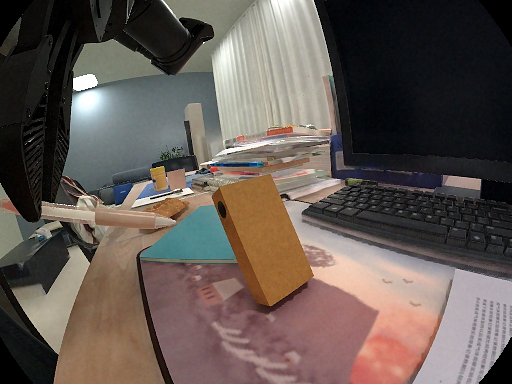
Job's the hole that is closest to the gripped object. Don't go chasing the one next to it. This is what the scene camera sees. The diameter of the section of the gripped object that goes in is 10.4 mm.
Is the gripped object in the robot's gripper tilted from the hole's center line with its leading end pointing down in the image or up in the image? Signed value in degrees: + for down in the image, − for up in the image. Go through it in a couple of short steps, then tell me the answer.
Leading end at [175, 221]
50 mm back along its center line: [97, 216]
If it were straight, that would be at [102, 244]
The difference has a component of 27.9 px up in the image
At about 1.71 px/mm, that's 27.9 / 1.71 = 16.3 mm
Its back end leans asin(16.3 / 50) = 19° that way, so its leading end points down in the image
So: 19

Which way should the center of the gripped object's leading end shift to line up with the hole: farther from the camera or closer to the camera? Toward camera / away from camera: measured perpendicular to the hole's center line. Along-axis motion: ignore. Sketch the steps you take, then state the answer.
Leading end at [175, 221], hole at [221, 209]
Gap along the axis ≈ 35.2 mm
Pushed straight in, it lands at [223, 206]
Its miss has a component of 2.9 px closer to the camera
Scale that way ≈ 0.55 px/mm
Offset = 2.9 / 0.55 = 5.3 mm
So: farther

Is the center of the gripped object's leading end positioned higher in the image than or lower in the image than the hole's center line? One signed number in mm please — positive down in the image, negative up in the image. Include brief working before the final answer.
Leading end at [175, 221], hole at [221, 209]
Gap along the axis ≈ 35.2 mm
Pushed straight in, it lands at [223, 206]
Its miss has a component of 2.3 px up in the image
Scale that way ≈ 1.42 px/mm
Offset = 2.3 / 1.42 = 1.6 mm
So: -1.6
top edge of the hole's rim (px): [219, 202]
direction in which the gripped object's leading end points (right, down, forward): [0.83, 0.09, 0.54]
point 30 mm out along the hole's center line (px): [182, 222]
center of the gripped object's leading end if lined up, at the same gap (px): [175, 224]
